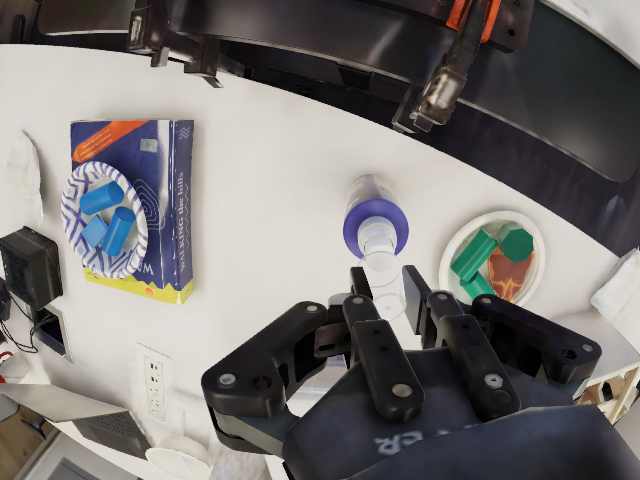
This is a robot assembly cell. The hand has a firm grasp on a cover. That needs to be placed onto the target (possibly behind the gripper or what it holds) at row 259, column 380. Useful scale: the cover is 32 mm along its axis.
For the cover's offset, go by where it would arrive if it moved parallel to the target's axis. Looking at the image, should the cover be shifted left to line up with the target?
No
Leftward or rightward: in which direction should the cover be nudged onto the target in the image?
Rightward
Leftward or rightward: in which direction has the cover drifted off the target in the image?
Leftward
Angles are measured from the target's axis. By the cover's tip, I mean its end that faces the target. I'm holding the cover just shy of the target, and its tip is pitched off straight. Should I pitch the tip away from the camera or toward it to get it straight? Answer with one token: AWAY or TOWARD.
AWAY
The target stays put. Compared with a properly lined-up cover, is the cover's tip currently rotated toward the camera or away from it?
The tip is rotated 13° toward the camera.
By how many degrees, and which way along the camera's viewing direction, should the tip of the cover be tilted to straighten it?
13° away from the camera
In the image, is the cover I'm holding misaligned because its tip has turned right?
No
